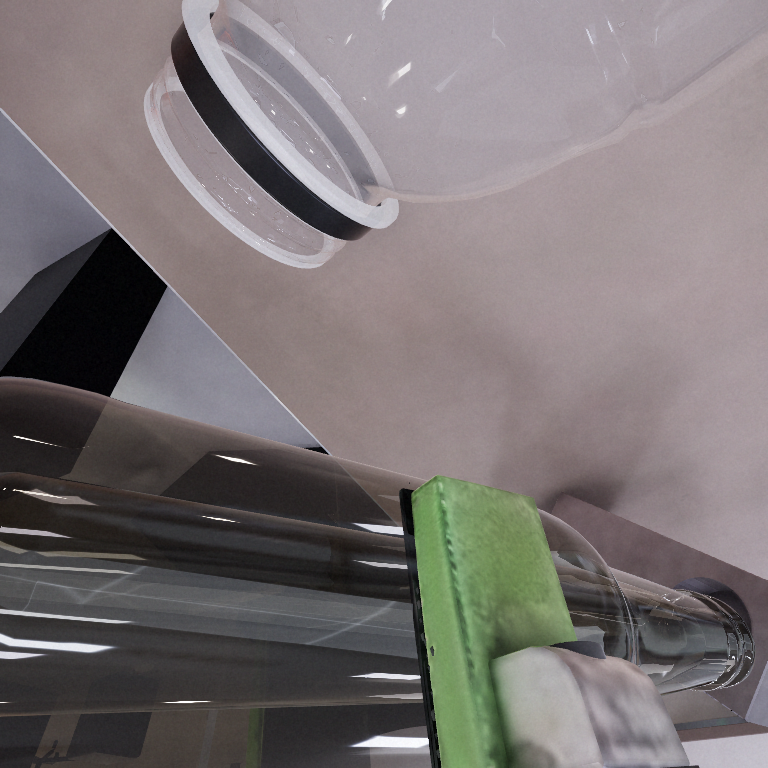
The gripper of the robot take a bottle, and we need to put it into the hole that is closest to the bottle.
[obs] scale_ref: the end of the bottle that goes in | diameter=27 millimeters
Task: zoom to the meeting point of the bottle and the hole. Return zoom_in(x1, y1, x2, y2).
zoom_in(438, 438, 768, 768)
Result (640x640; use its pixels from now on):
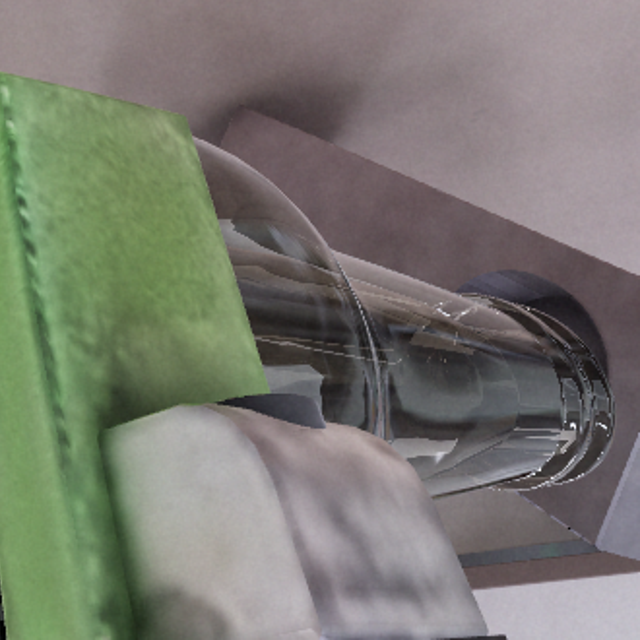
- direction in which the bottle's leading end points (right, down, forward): [0.81, 0.30, 0.50]
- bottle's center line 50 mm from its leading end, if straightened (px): (345, 318)
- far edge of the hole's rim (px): (438, 321)
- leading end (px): (527, 391)
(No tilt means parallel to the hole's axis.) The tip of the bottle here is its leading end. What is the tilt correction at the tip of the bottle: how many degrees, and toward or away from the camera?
2° toward the camera
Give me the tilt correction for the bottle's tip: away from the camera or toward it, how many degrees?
Toward the camera, 2°
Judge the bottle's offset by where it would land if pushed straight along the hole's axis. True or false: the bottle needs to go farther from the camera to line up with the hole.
True
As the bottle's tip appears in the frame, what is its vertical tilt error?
Tip tilted up
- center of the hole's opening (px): (516, 352)
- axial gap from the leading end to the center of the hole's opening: 10.3 mm
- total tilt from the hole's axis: 8°
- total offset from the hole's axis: 9.4 mm
